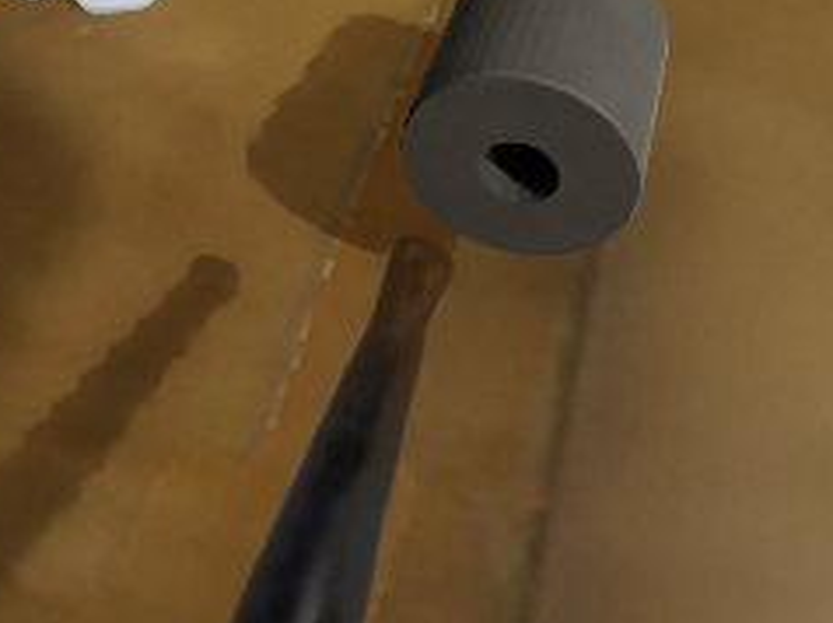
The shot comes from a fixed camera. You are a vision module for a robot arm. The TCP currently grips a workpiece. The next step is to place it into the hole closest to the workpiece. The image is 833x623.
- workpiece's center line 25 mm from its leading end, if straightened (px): [323, 572]
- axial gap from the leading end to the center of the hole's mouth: 14.0 mm

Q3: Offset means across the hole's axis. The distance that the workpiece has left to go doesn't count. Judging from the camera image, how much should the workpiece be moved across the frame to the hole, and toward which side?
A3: 5.1 mm toward the right
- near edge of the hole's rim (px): [528, 144]
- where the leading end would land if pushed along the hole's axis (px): [465, 135]

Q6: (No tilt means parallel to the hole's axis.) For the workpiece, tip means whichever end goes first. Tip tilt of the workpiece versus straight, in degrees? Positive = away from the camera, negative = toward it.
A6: +10.1°
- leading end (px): [420, 263]
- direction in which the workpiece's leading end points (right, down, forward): [0.07, -0.62, 0.78]
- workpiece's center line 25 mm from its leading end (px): [319, 535]
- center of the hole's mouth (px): [518, 173]
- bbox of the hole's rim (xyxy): [478, 142, 559, 203]
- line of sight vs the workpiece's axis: 41.8°

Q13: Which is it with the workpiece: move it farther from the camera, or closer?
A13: Move it farther from the camera, 2.3 mm.

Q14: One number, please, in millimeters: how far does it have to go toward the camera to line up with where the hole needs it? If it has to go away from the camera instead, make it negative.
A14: -2.3 mm
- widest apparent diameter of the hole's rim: 83 px
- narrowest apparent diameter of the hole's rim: 58 px
